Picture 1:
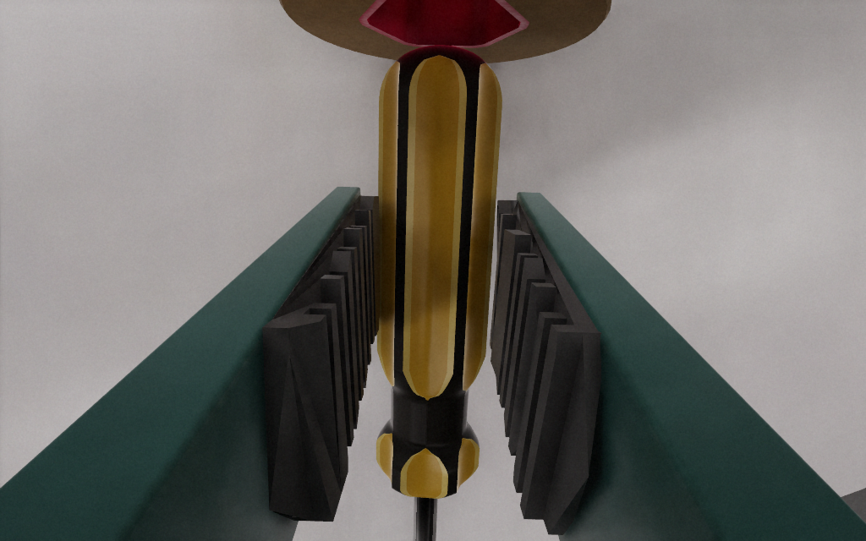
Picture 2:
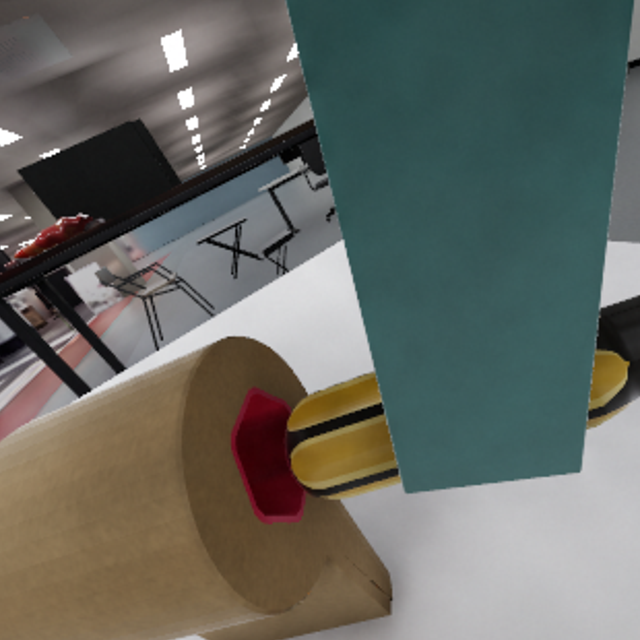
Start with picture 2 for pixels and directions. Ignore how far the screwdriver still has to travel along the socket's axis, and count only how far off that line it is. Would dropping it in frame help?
No
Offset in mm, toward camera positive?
-1.4 mm
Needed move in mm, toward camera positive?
1.4 mm
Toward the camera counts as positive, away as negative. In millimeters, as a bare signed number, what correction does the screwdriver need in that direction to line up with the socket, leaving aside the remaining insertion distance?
1.4
